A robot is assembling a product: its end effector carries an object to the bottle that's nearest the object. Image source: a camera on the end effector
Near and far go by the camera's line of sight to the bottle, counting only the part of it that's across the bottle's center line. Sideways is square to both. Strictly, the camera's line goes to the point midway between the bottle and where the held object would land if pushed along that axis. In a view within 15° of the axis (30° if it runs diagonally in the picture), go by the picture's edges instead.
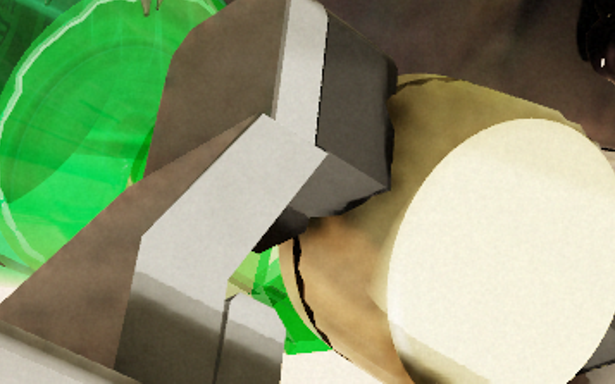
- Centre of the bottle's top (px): (346,245)
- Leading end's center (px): (407,217)
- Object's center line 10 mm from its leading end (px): (462,242)
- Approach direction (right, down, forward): [-0.68, -0.18, 0.71]
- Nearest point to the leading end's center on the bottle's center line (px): (385,265)
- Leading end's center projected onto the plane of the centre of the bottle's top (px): (368,199)
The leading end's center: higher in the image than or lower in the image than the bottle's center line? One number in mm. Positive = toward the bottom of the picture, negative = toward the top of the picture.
-5.5
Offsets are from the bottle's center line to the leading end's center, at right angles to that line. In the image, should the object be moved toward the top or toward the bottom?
Bottom
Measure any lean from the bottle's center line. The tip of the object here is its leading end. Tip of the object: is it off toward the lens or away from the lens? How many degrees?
Away from the lens, 13°
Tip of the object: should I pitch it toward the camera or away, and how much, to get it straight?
Toward, 13°
